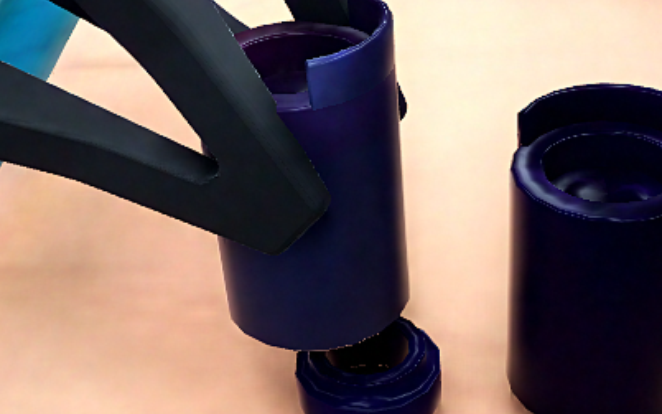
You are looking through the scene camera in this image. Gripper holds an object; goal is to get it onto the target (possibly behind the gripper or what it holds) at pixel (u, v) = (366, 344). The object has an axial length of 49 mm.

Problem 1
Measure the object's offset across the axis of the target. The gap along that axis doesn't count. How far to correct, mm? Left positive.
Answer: -7 mm

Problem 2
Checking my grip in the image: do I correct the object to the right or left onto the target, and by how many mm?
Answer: Right, 7 mm

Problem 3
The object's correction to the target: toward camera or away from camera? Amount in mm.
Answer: Toward camera, 1 mm.
